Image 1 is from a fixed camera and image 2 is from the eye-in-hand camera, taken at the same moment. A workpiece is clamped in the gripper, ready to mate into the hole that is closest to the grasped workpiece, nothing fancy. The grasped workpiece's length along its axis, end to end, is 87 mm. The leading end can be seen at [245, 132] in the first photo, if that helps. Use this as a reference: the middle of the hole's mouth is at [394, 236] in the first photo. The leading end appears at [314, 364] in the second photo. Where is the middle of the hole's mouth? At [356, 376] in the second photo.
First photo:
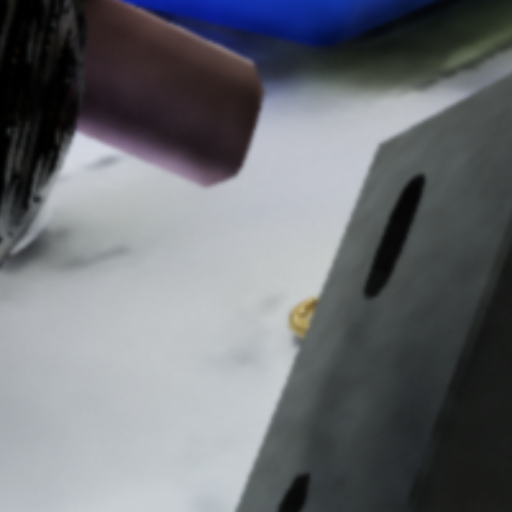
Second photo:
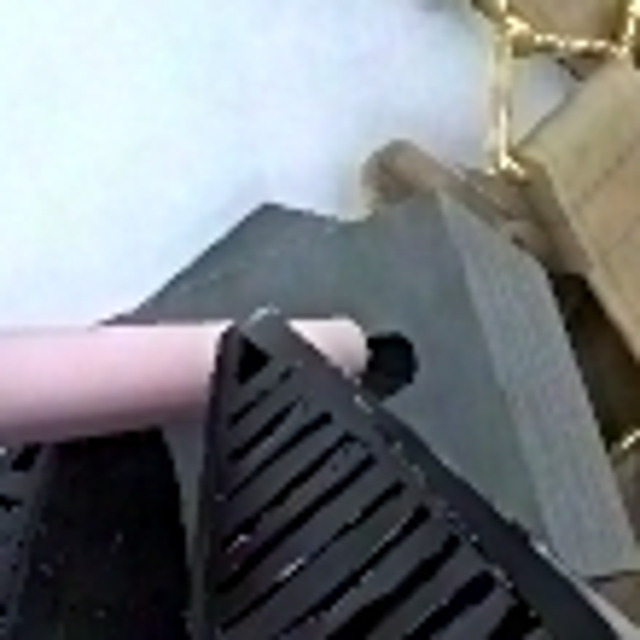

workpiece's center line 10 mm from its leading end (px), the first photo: [147, 87]
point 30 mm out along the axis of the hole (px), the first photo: [100, 87]
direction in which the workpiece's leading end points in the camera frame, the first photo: [0.86, 0.37, 0.35]
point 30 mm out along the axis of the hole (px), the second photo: [226, 336]
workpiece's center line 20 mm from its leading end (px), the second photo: [203, 375]
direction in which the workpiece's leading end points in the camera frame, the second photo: [0.43, 0.14, 0.89]
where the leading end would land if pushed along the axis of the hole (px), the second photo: [377, 383]
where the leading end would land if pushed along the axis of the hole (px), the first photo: [408, 214]
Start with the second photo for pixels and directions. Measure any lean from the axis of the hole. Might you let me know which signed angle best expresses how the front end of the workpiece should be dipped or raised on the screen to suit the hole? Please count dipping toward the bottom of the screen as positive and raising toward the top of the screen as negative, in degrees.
+9°
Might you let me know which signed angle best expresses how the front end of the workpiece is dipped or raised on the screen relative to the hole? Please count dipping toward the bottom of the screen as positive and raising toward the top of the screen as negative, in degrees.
-9°
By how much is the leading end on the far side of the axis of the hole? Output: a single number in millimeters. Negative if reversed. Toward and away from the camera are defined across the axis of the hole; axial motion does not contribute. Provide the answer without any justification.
-2.4
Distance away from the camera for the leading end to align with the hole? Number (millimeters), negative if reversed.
2.4
